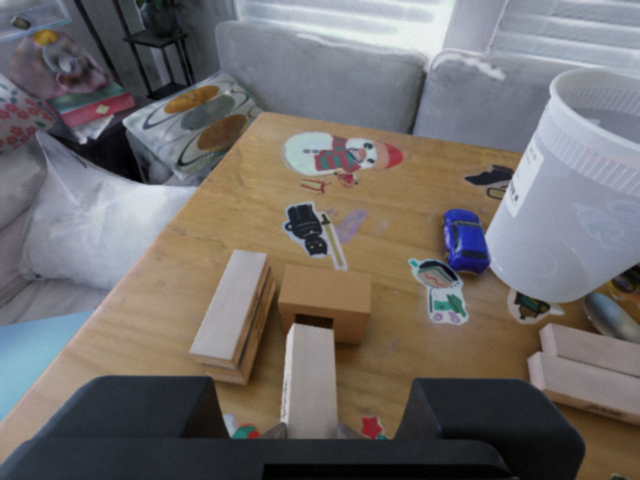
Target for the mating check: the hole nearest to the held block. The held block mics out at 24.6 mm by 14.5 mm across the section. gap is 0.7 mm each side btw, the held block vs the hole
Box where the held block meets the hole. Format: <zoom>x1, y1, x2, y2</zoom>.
<zoom>220, 230, 450, 460</zoom>
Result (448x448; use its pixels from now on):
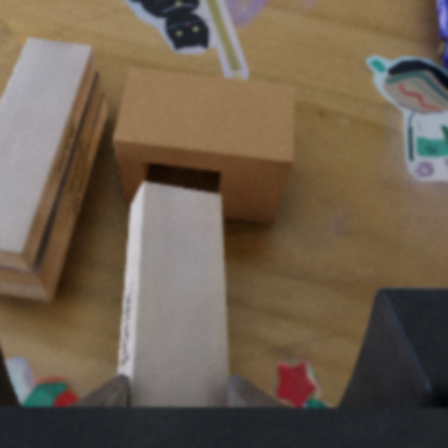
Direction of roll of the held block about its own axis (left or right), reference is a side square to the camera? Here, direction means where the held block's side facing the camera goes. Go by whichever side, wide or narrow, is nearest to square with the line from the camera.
Right
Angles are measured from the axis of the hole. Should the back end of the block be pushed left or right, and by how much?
Left, 7°
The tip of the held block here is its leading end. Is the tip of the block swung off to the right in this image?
No.
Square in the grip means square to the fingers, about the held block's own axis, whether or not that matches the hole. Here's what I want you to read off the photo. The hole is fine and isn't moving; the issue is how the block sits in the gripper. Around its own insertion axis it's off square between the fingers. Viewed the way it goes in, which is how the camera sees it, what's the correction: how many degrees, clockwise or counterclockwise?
18 degrees counterclockwise
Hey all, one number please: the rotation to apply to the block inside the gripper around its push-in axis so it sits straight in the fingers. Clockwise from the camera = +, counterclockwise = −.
-18°
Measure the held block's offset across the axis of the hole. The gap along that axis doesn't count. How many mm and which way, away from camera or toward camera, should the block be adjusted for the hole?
14 mm away from the camera.
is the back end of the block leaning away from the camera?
no
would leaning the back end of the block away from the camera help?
yes
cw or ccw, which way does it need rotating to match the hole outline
ccw
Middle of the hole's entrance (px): x=181, y=177
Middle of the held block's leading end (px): x=175, y=199
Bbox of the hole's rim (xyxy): [142, 161, 221, 193]
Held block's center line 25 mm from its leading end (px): x=174, y=282
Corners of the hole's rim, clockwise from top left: x=142, y=161, x=221, y=171, x=219, y=193, x=144, y=183
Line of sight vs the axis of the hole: 64 degrees
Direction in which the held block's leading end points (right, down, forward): [-0.01, -0.69, 0.72]
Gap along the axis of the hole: 14 mm
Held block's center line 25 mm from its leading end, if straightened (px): x=162, y=284
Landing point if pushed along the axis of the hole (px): x=182, y=157
